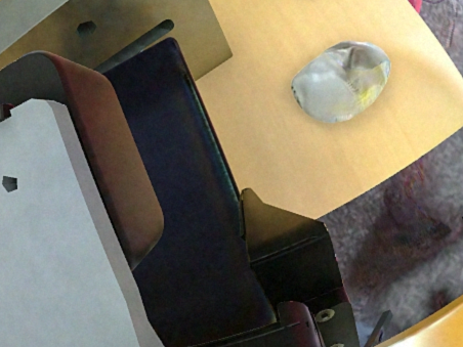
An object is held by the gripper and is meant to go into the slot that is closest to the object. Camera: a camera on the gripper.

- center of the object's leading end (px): (119, 67)
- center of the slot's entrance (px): (119, 58)
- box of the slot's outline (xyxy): [66, 20, 173, 94]
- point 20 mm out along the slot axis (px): (132, 84)
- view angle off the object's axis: 48°
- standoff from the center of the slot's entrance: 4.2 mm
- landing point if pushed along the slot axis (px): (117, 61)

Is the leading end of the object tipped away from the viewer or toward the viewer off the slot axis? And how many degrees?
9° away

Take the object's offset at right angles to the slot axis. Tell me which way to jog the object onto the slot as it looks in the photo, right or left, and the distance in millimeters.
Right, 2.0 millimeters

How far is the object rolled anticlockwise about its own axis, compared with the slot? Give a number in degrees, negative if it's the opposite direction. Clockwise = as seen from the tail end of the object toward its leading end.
0

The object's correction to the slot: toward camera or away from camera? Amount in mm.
Toward camera, 2.0 mm.

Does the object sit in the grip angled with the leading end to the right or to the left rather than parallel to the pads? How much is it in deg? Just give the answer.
1° left
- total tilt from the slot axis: 13°
